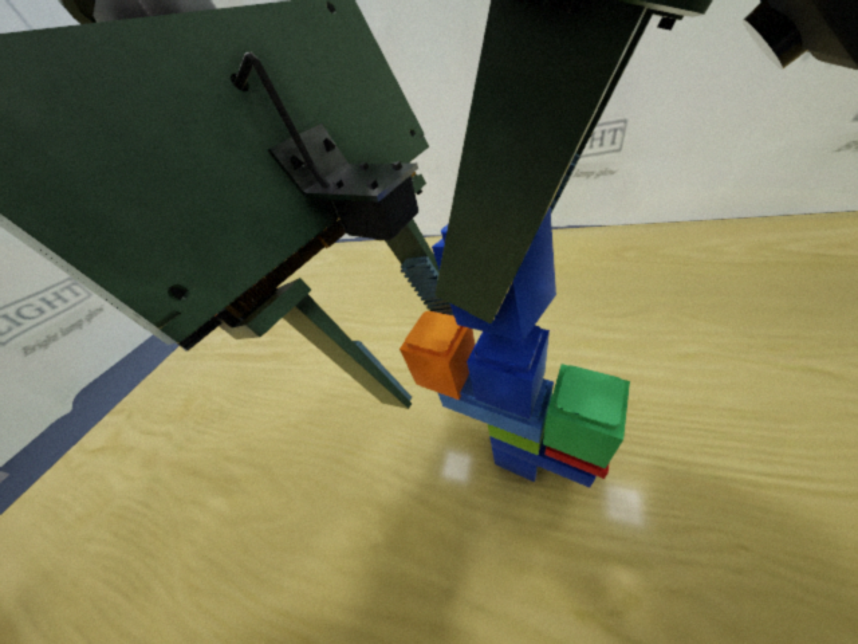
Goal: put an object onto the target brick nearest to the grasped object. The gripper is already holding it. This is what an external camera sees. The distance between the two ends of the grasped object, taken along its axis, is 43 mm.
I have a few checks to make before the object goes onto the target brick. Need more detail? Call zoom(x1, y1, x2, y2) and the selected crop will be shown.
zoom(430, 220, 610, 400)
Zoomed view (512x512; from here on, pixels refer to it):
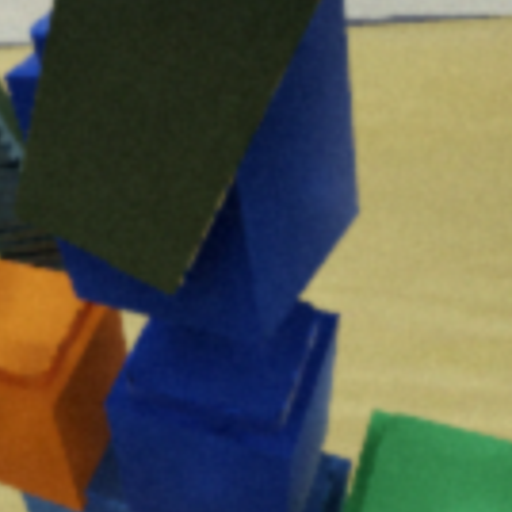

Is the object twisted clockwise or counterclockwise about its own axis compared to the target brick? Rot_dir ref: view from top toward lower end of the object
Clockwise

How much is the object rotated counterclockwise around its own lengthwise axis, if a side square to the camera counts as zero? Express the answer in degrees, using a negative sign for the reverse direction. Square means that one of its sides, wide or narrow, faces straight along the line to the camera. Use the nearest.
-35

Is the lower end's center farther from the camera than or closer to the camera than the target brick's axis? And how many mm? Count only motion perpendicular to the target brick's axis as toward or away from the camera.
Farther, 0.2 mm

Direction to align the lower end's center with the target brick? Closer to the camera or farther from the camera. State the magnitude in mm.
Closer, 0.2 mm

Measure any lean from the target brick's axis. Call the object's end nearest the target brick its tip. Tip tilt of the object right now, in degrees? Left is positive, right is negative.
-6°

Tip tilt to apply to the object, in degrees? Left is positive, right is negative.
+6°

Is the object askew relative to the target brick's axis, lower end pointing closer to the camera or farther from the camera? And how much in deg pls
Closer, 8°

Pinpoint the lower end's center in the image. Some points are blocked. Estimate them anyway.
(214, 257)

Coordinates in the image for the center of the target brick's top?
(221, 340)

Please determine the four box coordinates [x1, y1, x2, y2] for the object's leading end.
[74, 190, 360, 347]

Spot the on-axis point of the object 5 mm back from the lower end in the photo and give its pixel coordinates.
(209, 231)

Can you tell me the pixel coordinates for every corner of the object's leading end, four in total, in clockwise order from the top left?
(177, 190), (360, 213), (264, 347), (74, 299)

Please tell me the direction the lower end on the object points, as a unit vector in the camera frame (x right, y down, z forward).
[0.30, 0.77, 0.56]

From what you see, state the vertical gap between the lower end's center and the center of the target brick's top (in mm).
20.0 mm

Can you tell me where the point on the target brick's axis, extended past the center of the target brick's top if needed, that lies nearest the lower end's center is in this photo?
(218, 257)

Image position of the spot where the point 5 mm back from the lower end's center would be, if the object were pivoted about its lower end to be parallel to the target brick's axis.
(213, 233)

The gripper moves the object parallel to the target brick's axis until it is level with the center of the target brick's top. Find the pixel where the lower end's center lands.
(218, 340)

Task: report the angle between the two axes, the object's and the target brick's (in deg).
11°
